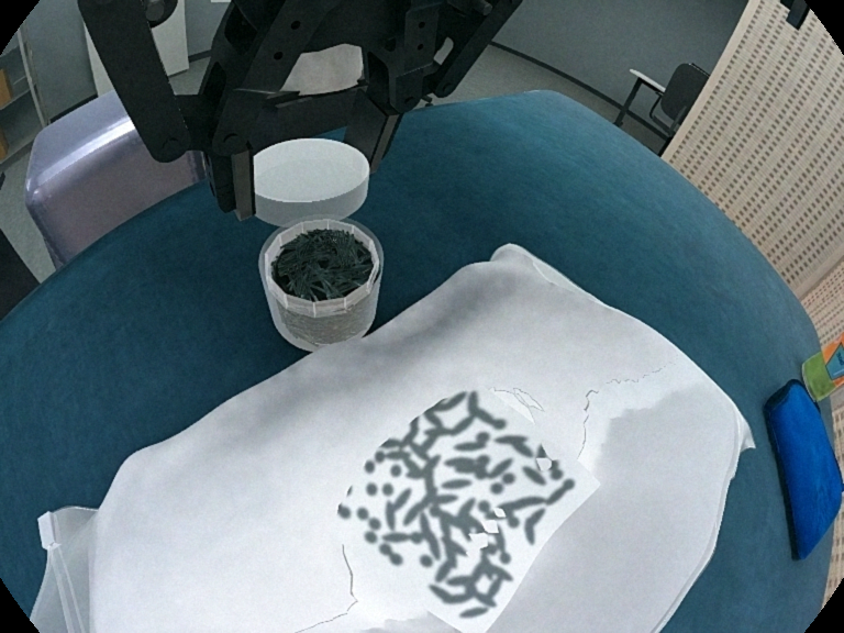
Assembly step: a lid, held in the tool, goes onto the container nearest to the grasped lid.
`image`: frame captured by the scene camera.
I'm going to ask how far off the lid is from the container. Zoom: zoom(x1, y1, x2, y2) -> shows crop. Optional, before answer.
zoom(170, 110, 430, 370)
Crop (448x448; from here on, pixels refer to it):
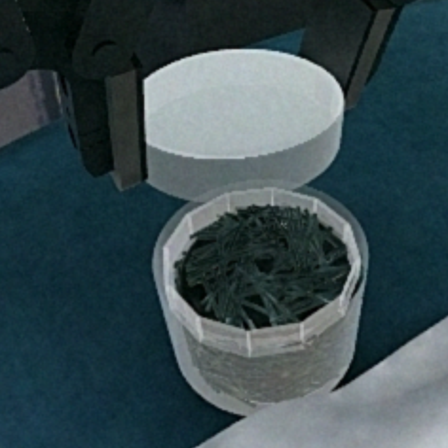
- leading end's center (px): (235, 135)
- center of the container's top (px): (260, 252)
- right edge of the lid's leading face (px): (339, 131)
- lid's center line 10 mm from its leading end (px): (234, 102)
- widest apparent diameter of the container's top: 197 px
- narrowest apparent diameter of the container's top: 146 px
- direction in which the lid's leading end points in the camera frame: [-0.19, 0.57, 0.80]
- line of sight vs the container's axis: 43°
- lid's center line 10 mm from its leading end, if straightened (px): (234, 102)
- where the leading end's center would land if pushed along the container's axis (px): (236, 173)
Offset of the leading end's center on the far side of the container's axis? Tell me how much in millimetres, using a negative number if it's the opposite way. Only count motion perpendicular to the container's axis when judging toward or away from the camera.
30.2
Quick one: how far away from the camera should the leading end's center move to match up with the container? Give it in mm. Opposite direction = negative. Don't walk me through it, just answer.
-30.2
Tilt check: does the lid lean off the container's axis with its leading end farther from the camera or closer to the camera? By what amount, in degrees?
closer, 1°
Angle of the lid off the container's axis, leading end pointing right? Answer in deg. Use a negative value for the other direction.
0
